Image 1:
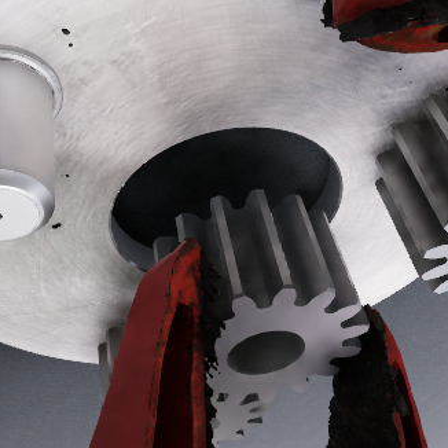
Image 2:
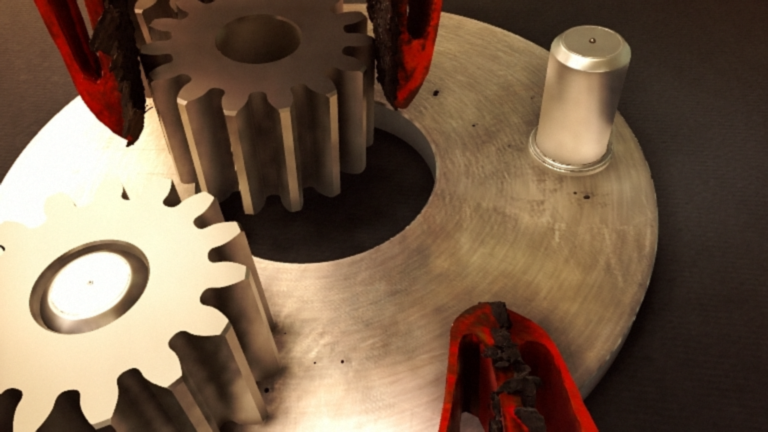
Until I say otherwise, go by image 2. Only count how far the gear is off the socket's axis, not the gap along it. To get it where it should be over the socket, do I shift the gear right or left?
right
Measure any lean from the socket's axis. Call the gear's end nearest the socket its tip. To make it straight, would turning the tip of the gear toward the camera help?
Yes
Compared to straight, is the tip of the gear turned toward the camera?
No
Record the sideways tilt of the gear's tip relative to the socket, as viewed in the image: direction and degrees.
Left, 4°
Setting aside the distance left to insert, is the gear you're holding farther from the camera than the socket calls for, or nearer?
Farther
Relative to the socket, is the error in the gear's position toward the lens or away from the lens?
Away from the lens
